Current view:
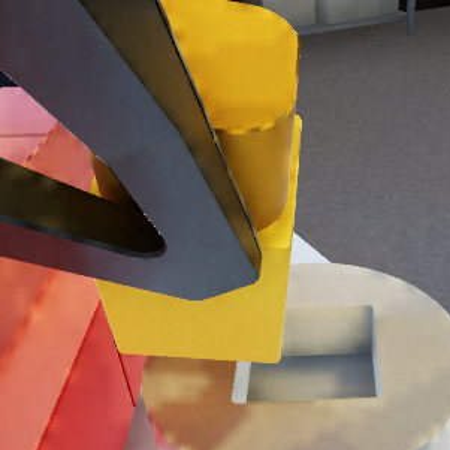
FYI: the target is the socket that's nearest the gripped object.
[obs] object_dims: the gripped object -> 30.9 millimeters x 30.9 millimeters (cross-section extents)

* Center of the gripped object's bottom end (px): (210, 293)
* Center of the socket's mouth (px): (308, 349)
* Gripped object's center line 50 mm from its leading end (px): (196, 102)
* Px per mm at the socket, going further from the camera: 2.9
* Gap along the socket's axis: 17.3 mm
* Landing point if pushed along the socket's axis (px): (221, 355)
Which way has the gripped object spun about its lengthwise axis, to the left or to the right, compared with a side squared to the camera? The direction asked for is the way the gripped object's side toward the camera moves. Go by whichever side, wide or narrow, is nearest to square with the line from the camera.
Left
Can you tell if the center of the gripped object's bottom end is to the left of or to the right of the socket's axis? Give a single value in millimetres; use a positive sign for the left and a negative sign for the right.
19.5
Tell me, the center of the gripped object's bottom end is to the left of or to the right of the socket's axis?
Left
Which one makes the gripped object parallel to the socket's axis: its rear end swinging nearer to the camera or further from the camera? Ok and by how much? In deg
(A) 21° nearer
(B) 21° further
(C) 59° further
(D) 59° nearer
B
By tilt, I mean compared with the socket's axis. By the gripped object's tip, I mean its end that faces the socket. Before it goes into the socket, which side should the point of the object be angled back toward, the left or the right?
It should be angled back toward the right.
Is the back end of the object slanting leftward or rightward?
It slants rightward.
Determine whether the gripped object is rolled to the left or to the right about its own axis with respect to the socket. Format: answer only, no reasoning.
Left
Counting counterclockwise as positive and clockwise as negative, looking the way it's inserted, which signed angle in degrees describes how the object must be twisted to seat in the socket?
2°
